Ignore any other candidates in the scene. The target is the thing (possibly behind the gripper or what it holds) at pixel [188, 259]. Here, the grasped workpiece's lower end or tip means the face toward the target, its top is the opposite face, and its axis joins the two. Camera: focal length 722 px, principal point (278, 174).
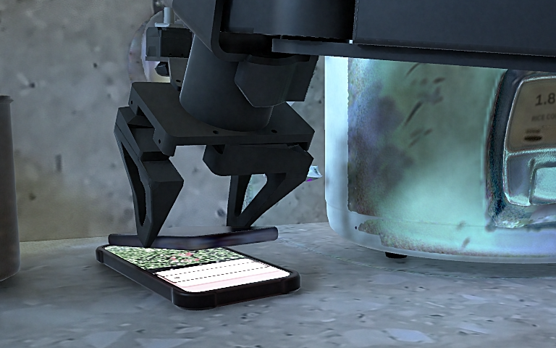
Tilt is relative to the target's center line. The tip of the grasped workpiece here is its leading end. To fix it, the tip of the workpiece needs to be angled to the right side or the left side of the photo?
It needs to be angled to the left side.
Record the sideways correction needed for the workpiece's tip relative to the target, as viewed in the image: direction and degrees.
Left, 3°
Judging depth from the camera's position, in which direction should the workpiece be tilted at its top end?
Toward the camera's position
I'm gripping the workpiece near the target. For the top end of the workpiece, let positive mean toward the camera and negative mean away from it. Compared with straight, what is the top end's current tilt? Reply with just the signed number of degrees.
-7
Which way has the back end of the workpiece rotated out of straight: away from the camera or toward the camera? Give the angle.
Away from the camera, 7°
